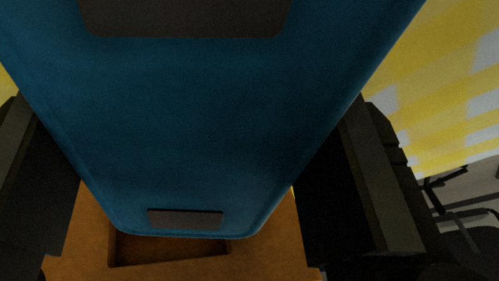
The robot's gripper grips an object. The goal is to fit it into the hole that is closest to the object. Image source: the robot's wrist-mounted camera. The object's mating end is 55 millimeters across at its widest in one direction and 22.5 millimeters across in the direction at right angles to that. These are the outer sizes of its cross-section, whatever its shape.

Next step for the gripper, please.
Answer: Tilt the object's back end 5° toward the bottom of the picture, pivoting on its leading end. Turn it 9° anticlockwise, as seen from its back end. Move the object 8.3 mm to the left and 5.8 mm toward the bottom of the picture. Then push it straight in.
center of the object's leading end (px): (186, 212)
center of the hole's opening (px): (168, 234)
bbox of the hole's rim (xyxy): [107, 203, 233, 268]
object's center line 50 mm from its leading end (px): (186, 136)
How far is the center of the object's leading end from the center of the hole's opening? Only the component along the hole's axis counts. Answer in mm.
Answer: Hard to tell when looking along the axis: probably 3 to 16 mm. A look from the side would help.
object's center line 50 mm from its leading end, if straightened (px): (187, 150)
